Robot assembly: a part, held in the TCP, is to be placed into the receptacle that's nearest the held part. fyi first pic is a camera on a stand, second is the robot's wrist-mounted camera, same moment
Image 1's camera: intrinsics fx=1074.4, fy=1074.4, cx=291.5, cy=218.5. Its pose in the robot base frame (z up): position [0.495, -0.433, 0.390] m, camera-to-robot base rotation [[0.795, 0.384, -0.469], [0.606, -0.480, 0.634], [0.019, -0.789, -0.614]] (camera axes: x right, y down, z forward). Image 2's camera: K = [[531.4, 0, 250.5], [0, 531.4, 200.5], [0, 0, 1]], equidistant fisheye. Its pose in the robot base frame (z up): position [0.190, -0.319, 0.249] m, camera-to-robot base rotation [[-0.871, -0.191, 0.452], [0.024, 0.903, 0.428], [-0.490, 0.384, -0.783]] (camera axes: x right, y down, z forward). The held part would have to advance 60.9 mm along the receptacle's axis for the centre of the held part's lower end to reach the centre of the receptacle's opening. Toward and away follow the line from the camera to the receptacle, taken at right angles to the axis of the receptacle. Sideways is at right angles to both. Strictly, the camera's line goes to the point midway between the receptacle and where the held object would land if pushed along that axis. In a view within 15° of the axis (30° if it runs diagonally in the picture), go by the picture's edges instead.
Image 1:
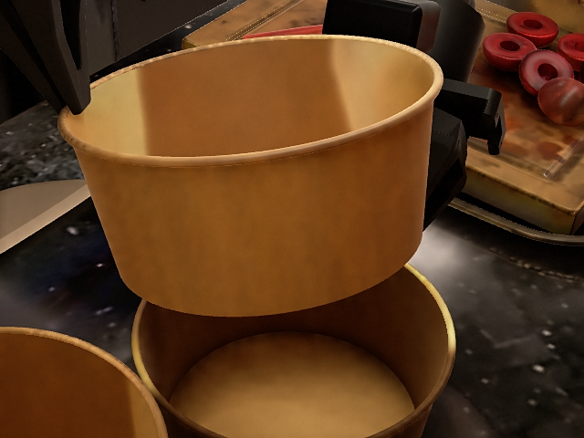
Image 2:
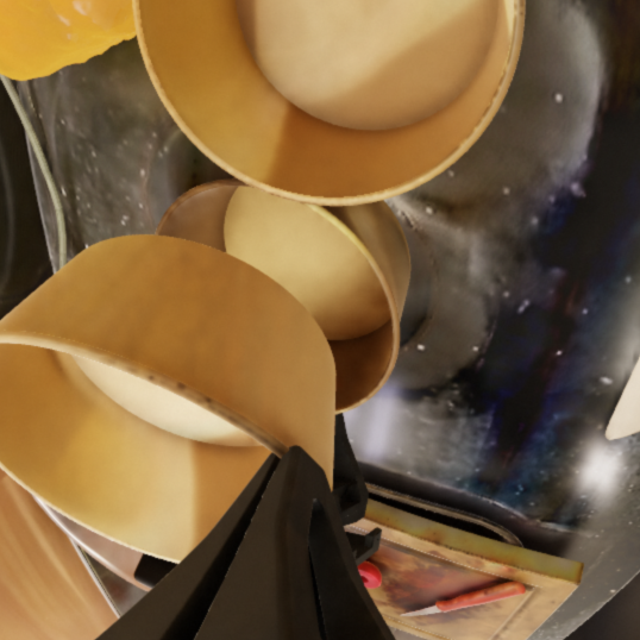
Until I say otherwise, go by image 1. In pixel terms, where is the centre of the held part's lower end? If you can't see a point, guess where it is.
[269, 240]

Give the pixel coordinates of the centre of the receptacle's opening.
[294, 326]

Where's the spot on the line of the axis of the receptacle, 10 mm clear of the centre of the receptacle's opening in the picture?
[294, 310]

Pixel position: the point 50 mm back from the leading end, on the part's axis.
[253, 120]

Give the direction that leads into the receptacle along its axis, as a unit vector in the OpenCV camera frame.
[-0.02, 0.79, 0.61]

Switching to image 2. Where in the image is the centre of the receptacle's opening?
[261, 313]

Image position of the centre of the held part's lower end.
[187, 356]

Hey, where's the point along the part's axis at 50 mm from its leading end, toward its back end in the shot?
[139, 457]

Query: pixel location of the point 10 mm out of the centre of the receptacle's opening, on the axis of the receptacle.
[251, 324]

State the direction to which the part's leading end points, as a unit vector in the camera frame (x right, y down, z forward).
[0.26, -0.51, 0.82]

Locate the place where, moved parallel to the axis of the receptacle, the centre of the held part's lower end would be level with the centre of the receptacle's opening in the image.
[259, 282]

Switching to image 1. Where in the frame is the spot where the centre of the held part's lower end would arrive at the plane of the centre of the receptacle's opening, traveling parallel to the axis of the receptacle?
[269, 351]

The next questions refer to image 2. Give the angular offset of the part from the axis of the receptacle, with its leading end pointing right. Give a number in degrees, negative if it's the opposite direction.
-15

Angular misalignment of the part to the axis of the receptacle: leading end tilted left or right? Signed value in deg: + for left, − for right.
15

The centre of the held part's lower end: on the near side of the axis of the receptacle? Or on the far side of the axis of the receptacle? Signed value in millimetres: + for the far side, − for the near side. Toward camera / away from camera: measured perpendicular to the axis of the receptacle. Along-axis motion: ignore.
-15.1

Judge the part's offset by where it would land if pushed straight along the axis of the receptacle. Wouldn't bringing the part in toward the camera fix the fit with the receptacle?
No

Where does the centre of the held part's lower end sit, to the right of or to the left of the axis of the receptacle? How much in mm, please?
Left, 10.9 mm

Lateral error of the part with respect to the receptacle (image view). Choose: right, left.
Left
